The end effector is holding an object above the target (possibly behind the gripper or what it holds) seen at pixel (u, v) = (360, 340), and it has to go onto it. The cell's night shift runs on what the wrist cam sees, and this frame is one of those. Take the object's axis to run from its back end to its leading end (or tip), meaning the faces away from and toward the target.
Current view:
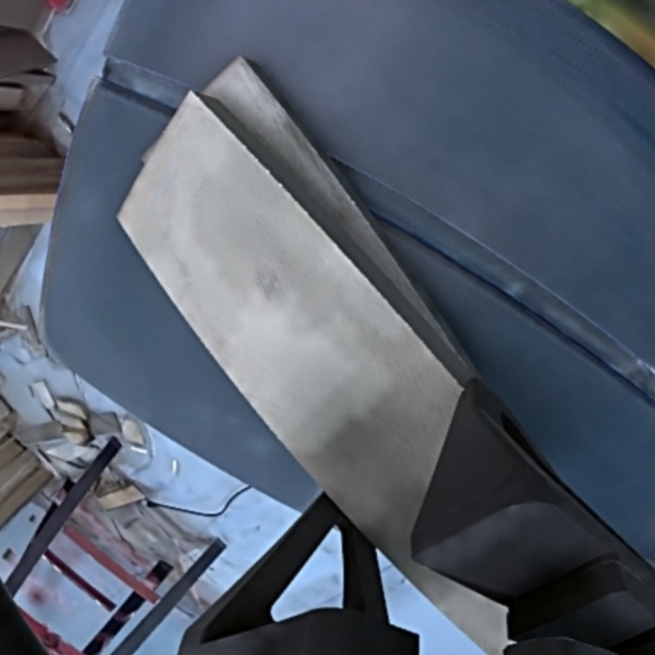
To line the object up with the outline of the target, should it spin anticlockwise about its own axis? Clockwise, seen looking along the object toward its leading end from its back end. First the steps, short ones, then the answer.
Across its leading end, its midline runs from [177, 160] to [571, 615]
Matched to the target, that would run from [213, 116] to [518, 632]
So it's rolled about 12° anticlockwise
Final answer: no

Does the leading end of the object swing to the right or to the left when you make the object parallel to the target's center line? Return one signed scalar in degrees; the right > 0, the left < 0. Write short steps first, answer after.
Leading end at [373, 394]
10 mm back along its center line: [362, 404]
If it were straight, that would be at [369, 410]
The difference has a component of 8.7 px to the left
At about 3.18 px/mm, that's 8.7 / 3.18 = 2.7 mm
Its back end leans asin(2.7 / 10) = 16° that way, so its leading end points to the right
Final answer: -16

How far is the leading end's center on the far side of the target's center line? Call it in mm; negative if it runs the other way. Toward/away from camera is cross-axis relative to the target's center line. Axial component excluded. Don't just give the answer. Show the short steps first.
Leading end at [373, 394], target at [360, 340]
Gap along the axis ≈ 36.8 mm
Pushed straight on, it lands at [384, 347]
Its miss has a component of 0.4 px further from the camera
Scale that way ≈ 2.2 px/mm
Offset = 0.4 / 2.2 = 0.2 mm
Final answer: 0.2

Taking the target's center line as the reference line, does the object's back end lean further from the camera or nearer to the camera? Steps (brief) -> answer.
Leading end at [373, 394]
10 mm back along its center line: [362, 404]
If it were straight, that would be at [369, 410]
The difference has a component of 2.9 px nearer to the camera
At about 2.63 px/mm, that's 2.9 / 2.63 = 1.1 mm
Its back end leans asin(1.1 / 10) = 6° that way, so its leading end points further from the camera
Final answer: nearer

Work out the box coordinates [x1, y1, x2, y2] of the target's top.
[138, 54, 547, 536]

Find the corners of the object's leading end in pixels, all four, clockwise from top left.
[219, 99], [638, 581], [508, 640], [144, 216]

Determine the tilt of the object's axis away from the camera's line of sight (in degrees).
29

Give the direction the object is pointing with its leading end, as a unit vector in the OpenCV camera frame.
[0.36, -0.22, 0.91]
